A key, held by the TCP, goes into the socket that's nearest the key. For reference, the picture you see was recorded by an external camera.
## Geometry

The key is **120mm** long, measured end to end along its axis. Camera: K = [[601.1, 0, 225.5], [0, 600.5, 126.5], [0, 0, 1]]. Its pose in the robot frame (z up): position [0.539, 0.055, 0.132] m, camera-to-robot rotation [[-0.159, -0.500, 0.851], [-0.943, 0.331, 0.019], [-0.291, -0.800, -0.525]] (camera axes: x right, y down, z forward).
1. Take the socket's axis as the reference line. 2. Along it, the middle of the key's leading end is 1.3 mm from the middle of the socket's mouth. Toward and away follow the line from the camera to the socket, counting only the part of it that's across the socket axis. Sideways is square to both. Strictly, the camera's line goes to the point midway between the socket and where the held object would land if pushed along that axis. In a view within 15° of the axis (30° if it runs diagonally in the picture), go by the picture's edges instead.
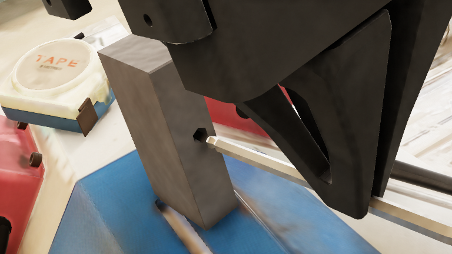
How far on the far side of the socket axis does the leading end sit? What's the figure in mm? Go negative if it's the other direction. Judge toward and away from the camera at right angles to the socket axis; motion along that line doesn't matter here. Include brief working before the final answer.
Leading end at [209, 141], socket at [200, 135]
Gap along the axis ≈ 1.3 mm
Pushed straight in, it lands at [207, 140]
Its miss has a component of 8.6 px away from the camera
Scale that way ≈ 1.89 px/mm
Offset = 8.6 / 1.89 = 4.6 mm
Final answer: 4.6
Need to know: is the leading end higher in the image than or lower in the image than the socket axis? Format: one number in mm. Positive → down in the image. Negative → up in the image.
0.3
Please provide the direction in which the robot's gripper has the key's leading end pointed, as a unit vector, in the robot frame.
[0.86, 0.51, -0.08]
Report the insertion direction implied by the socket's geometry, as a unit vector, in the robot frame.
[0.87, 0.49, 0.00]
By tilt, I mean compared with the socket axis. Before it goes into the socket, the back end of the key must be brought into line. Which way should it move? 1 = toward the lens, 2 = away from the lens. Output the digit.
2
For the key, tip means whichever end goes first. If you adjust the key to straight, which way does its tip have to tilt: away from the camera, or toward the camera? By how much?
Toward the camera, 3 degrees
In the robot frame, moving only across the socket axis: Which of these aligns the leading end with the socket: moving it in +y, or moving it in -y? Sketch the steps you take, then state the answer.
Move down in the image ≈ -0.3 mm, along [-0.40, 0.72, -0.57]
Move away from the camera ≈ -4.6 mm, along [0.28, -0.49, -0.82]
y: -0.3 × 0.72 + -4.6 × -0.49 = 2.0 mm
Final answer: +y
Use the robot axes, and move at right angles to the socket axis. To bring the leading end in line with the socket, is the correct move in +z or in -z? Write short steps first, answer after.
Move down in the image ≈ -0.3 mm, along [-0.40, 0.72, -0.57]
Move away from the camera ≈ -4.6 mm, along [0.28, -0.49, -0.82]
z: -0.3 × -0.57 + -4.6 × -0.82 = 3.9 mm
Final answer: +z
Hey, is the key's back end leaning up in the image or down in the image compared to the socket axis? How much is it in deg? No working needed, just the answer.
3 degrees up
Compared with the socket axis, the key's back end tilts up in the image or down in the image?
up
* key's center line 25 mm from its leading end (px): [247, 155]
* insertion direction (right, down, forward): [-0.60, -0.27, 0.75]
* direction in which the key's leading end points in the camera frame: [-0.59, -0.20, 0.78]
